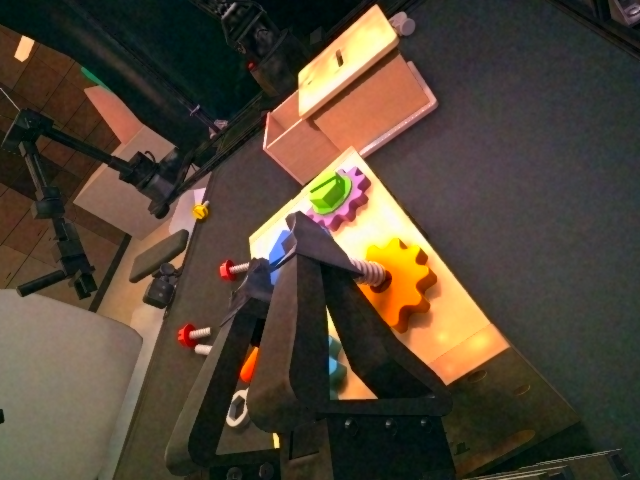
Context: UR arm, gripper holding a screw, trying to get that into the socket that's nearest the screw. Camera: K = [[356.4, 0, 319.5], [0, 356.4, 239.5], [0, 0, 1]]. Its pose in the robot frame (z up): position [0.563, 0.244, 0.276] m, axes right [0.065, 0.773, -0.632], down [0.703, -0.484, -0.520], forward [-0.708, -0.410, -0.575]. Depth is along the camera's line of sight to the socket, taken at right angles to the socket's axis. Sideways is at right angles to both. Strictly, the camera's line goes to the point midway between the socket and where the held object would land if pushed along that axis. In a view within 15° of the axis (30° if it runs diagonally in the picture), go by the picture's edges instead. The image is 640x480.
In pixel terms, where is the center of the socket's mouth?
[380, 281]
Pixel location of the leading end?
[378, 273]
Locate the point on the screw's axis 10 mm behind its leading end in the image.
[365, 271]
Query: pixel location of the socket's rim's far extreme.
[373, 275]
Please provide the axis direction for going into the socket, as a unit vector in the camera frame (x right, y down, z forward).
[0.63, 0.52, 0.58]
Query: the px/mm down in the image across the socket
1.9
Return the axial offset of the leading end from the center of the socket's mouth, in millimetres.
4 mm
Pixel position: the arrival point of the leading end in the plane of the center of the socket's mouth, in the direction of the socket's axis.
[382, 277]
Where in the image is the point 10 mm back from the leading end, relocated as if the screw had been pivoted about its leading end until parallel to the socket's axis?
[367, 264]
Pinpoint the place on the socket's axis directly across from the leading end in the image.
[376, 277]
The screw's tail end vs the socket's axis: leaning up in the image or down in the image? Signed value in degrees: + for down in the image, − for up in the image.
20
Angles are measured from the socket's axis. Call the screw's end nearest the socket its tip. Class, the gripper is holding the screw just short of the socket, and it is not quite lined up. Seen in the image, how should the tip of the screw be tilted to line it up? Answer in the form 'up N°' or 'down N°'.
down 20°
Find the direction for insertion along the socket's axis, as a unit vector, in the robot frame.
[0.00, 0.00, -1.00]
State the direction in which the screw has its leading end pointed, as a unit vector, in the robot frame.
[-0.28, 0.24, -0.93]
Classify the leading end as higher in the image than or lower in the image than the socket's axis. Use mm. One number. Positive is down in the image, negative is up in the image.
-2
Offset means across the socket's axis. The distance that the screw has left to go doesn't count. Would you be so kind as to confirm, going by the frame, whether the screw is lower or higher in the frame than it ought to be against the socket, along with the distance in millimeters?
Higher, 2 mm
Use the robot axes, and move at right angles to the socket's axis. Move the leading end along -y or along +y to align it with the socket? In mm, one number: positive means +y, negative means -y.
-2
